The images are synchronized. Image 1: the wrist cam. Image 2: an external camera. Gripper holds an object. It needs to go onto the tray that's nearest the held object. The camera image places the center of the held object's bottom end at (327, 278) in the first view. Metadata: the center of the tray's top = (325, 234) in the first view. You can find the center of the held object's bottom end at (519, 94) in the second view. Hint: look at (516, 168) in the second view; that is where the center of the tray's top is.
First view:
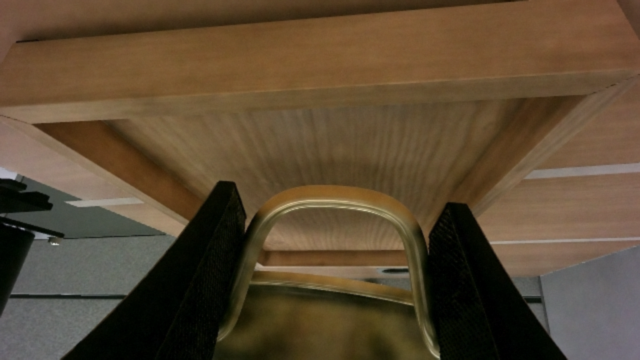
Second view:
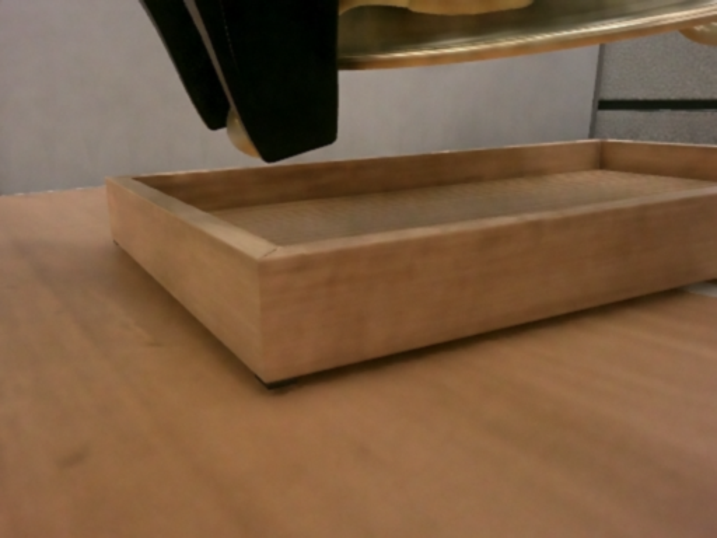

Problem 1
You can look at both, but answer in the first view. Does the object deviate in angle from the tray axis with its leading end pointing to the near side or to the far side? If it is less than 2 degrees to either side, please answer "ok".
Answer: far side

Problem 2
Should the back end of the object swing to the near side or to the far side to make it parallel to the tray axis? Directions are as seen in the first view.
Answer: far side

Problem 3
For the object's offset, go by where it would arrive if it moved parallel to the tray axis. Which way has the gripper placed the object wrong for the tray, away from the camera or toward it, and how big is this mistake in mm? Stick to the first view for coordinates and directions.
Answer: Away from the camera, 1.5 mm.

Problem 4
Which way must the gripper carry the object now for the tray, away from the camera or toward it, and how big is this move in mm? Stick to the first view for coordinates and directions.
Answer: Toward the camera, 1.5 mm.

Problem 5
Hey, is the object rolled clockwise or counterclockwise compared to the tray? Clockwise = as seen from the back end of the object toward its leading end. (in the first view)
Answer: clockwise

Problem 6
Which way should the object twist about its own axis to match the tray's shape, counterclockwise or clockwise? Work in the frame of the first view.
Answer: counterclockwise

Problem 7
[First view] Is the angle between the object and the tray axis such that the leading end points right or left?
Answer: right

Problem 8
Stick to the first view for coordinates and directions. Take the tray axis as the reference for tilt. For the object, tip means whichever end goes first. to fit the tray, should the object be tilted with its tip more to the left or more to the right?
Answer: left

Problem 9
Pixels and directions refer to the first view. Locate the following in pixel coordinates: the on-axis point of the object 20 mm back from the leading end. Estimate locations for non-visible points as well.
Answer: (324, 315)

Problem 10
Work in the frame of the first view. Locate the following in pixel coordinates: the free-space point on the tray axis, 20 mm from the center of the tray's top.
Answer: (325, 267)

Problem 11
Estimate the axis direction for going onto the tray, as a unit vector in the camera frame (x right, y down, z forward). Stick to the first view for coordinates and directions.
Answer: [0.02, -0.91, 0.41]

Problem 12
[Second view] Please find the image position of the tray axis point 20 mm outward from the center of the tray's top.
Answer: (518, 111)

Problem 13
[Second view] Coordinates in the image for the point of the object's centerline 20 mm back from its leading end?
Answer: (516, 35)

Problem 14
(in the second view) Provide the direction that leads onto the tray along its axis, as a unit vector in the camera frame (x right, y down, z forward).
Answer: [0.03, 0.97, 0.25]

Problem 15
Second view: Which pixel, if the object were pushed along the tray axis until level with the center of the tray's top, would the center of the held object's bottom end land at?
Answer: (517, 167)

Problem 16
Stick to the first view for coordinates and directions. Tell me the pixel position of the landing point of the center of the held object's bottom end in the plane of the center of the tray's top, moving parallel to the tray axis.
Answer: (328, 234)

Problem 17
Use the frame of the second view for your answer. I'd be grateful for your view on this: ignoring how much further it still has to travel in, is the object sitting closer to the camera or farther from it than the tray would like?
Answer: farther

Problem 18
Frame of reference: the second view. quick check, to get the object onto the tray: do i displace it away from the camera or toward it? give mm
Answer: toward the camera, 2.1 mm

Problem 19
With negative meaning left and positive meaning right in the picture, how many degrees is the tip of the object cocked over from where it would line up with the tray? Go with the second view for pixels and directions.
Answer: 5°

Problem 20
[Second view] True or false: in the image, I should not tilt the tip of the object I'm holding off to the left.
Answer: False
